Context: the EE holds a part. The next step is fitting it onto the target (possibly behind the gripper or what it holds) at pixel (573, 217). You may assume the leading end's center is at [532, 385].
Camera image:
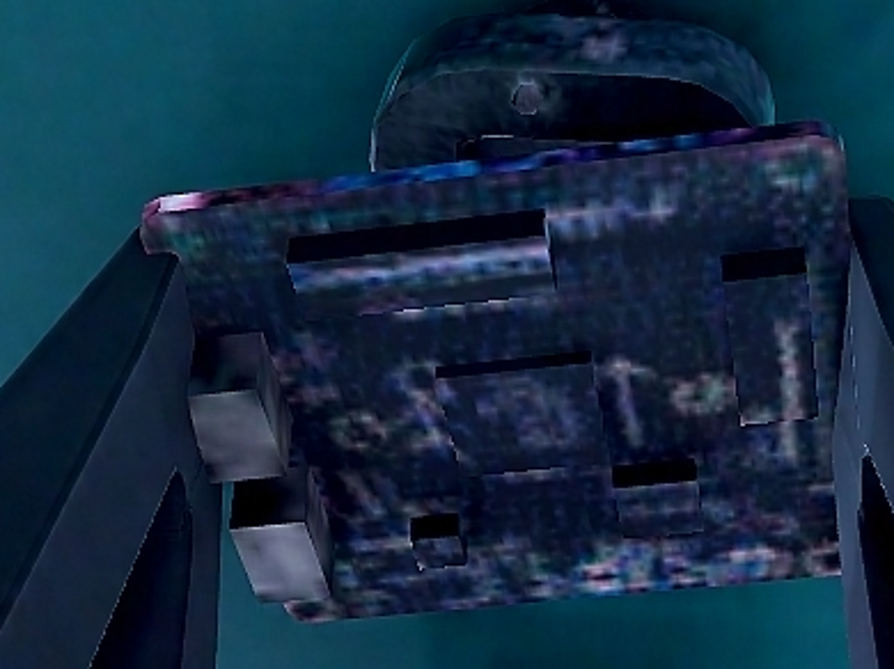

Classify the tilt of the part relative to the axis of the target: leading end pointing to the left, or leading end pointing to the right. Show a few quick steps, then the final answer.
Leading end at [532, 385]
10 mm back along its center line: [533, 517]
If it were straight, that would be at [502, 510]
The difference has a component of 32.1 px to the right
At about 17.77 px/mm, that's 32.1 / 17.77 = 1.8 mm
Its rear end leans asin(1.8 / 10) = 10° that way, so its leading end points to the left
Final answer: Left

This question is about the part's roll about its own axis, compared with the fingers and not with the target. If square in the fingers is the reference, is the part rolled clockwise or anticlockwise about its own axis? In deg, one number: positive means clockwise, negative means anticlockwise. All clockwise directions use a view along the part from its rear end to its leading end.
-6

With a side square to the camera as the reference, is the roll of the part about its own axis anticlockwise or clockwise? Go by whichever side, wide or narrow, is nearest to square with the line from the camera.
Anticlockwise

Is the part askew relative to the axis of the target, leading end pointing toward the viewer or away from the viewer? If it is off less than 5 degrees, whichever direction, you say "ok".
ok

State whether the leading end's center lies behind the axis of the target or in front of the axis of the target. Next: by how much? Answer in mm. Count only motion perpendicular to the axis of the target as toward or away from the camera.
0.2 mm behind

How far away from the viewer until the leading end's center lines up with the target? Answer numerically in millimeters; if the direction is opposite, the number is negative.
-0.2
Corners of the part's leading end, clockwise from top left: [136, 191], [839, 107], [866, 548], [293, 601]
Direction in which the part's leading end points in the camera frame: [0.01, -0.72, 0.69]
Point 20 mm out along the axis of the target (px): [520, 442]
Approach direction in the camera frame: [0.19, -0.68, 0.71]
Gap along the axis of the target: 15.2 mm
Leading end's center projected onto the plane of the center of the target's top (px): [572, 219]
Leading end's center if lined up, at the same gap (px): [534, 383]
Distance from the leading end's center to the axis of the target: 0.2 mm
